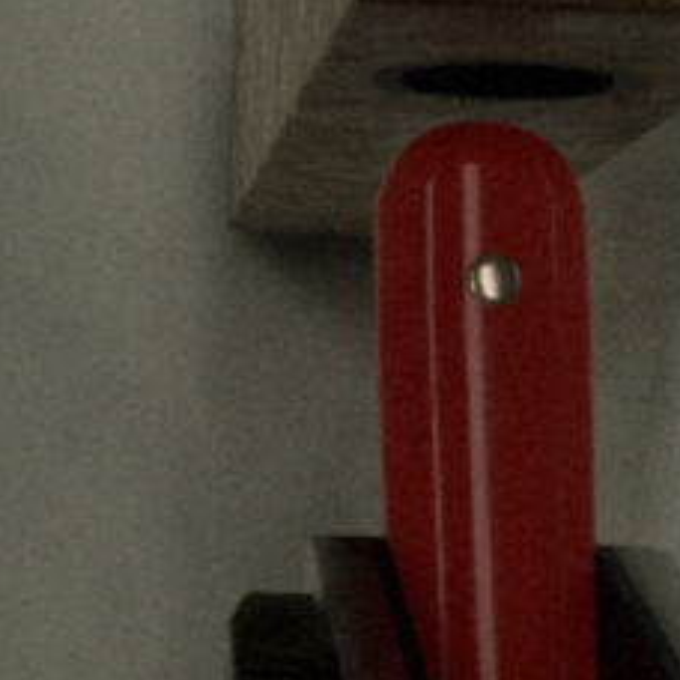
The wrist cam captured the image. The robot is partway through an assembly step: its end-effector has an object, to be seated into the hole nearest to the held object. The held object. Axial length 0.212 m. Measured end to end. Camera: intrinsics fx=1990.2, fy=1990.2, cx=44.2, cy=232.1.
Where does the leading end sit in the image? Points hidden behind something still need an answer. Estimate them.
(476, 125)
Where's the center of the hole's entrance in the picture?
(505, 81)
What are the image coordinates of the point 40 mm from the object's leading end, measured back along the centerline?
(491, 590)
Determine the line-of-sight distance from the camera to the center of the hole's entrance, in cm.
18.1 cm
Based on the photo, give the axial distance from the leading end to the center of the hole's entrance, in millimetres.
4.6 mm
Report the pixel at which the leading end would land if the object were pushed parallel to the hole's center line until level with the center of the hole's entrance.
(477, 72)
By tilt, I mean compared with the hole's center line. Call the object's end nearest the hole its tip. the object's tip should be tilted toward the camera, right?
yes
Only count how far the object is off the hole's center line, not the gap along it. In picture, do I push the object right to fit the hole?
Yes
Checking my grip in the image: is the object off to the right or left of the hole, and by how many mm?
Left, 2.5 mm
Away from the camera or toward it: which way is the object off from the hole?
toward
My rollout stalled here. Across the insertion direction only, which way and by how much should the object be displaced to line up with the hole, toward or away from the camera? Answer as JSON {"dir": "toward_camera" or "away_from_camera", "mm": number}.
{"dir": "away_from_camera", "mm": 3.5}
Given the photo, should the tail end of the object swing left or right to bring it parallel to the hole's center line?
Left
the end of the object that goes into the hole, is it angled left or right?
left
